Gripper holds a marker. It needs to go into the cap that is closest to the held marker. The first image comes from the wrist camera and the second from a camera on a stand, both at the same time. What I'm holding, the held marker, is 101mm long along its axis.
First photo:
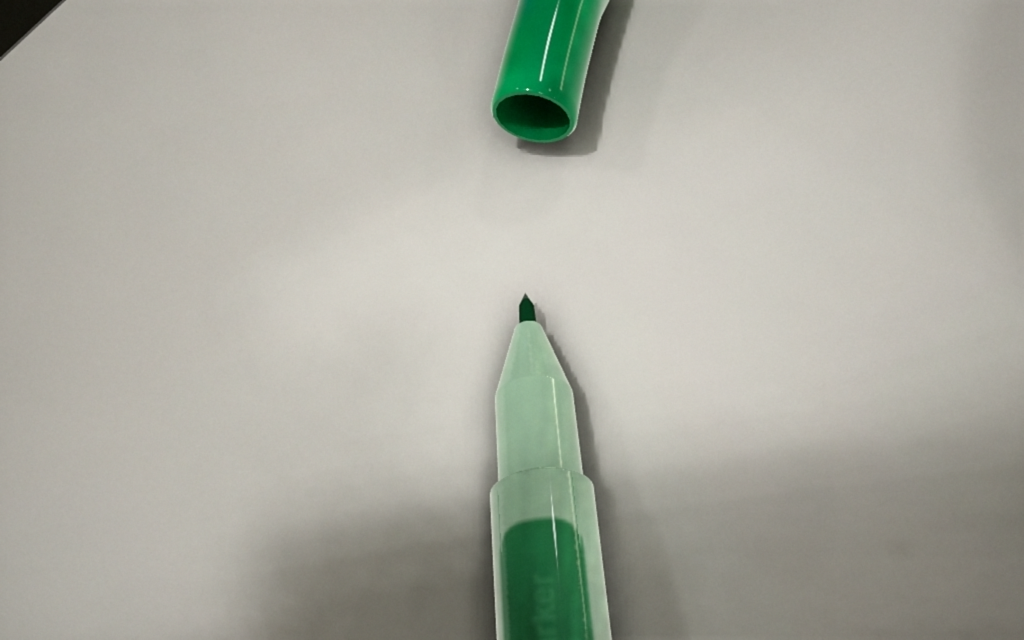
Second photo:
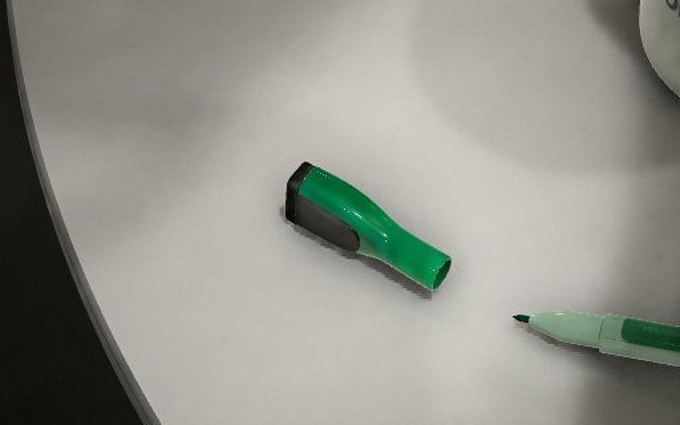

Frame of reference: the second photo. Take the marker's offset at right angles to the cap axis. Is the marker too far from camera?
Yes
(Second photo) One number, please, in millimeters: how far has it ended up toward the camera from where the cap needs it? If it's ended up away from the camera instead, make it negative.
-5 mm
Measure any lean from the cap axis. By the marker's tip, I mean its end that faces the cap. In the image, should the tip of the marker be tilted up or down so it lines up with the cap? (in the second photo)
up
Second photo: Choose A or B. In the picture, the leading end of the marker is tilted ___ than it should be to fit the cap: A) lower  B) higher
A
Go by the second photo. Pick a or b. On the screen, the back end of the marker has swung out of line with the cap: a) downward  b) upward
b
